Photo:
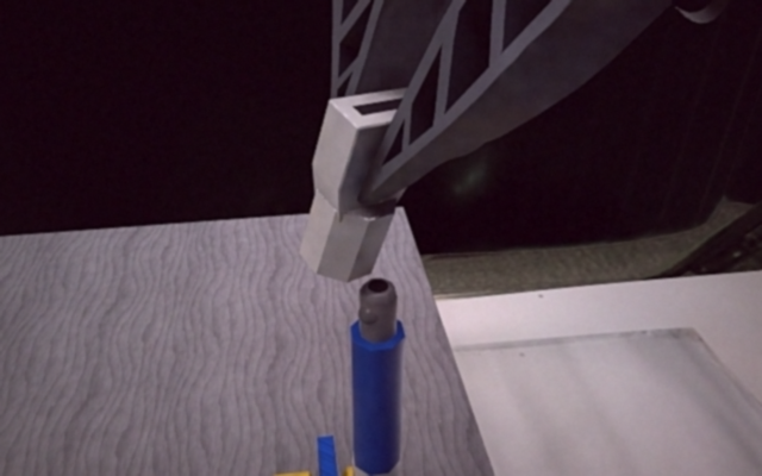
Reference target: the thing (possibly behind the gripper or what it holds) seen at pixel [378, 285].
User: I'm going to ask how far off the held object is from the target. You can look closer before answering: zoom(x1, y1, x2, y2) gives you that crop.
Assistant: zoom(220, 150, 430, 360)
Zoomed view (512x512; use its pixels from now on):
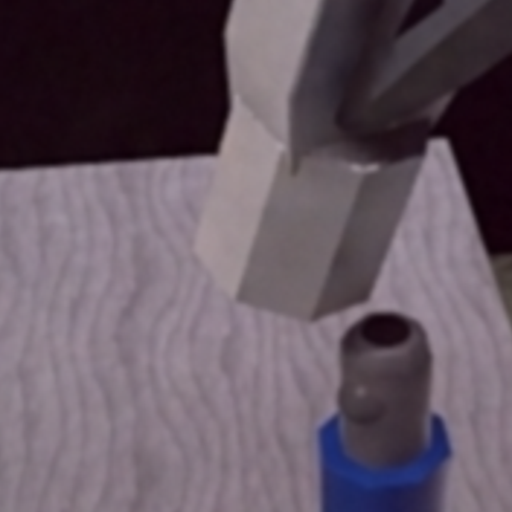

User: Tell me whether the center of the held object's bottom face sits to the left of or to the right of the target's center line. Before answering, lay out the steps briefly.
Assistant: Bottom at (286, 253), target at (386, 330)
Gap along the axis ≈ 5.6 mm
Pushed straight on, it lands at (287, 302)
Its miss has a component of 98.2 px to the left
Scale that way ≈ 11.17 px/mm
Offset = 98.2 / 11.17 = 8.8 mm
Answer: Left

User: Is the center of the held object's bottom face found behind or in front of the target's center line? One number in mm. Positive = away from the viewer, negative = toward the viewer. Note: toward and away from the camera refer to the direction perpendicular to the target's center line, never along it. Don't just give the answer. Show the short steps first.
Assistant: Bottom at (286, 253), target at (386, 330)
Gap along the axis ≈ 5.6 mm
Pushed straight on, it lands at (287, 302)
Its miss has a component of 29.1 px away from the viewer
Scale that way ≈ 6.94 px/mm
Offset = 29.1 / 6.94 = 4.2 mm
Answer: +4.2

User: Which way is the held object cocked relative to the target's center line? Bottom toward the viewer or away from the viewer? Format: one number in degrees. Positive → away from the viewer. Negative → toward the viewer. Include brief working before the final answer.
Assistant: If it were straight, the held object would be seen about 54° from end-on
It's seen about 48° from end-on
Its tail end leans 54 - 48 = 6° toward the viewer, so its bottom points away from the viewer
Answer: +6

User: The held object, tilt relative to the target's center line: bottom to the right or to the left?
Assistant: Left
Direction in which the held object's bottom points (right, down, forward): [-0.28, 0.72, 0.64]
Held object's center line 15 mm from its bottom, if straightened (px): (282, 109)
